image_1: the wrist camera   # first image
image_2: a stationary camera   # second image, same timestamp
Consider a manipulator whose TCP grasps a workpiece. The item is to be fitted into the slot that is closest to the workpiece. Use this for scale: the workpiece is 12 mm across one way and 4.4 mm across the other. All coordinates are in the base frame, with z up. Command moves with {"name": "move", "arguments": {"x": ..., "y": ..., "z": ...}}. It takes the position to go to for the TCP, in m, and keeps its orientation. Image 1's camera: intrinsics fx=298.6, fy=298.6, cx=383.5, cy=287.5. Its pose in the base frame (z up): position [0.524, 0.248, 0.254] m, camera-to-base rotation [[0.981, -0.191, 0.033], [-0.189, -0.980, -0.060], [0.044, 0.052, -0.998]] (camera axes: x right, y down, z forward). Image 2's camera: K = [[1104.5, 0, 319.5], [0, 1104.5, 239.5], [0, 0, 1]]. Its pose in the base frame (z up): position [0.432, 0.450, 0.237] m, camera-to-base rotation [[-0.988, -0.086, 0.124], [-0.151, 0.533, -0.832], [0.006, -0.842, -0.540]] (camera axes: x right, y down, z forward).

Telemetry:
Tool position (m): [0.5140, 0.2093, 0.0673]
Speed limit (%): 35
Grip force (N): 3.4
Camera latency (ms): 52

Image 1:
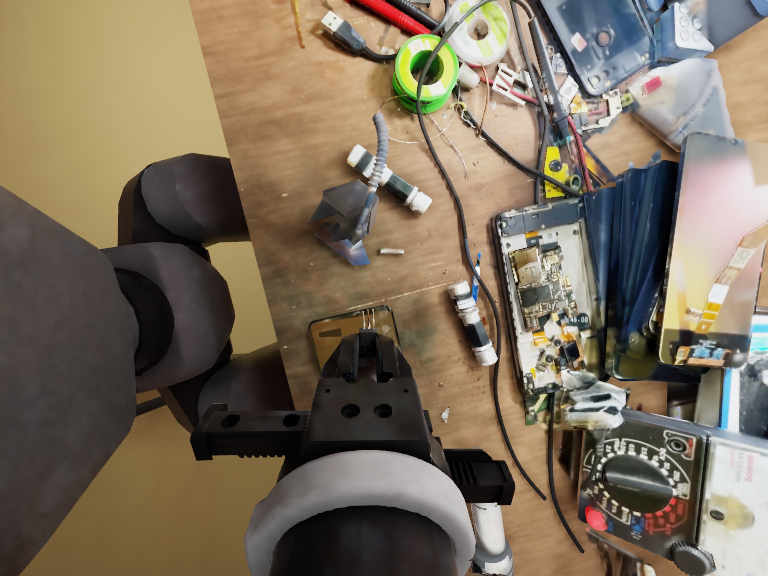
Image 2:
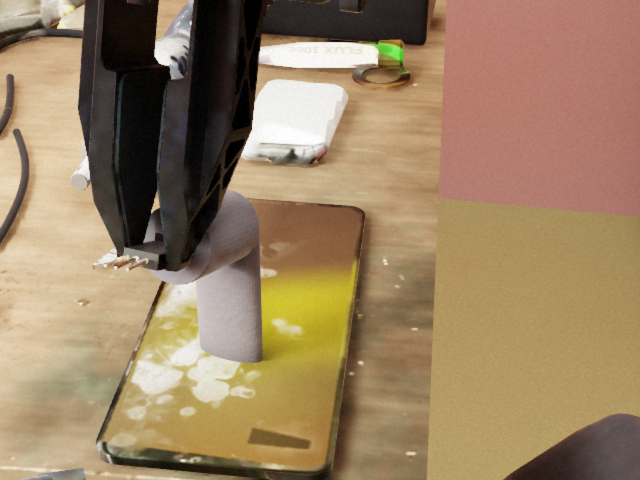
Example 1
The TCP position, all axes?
[0.5140, 0.2093, 0.0673]
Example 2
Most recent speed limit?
35%
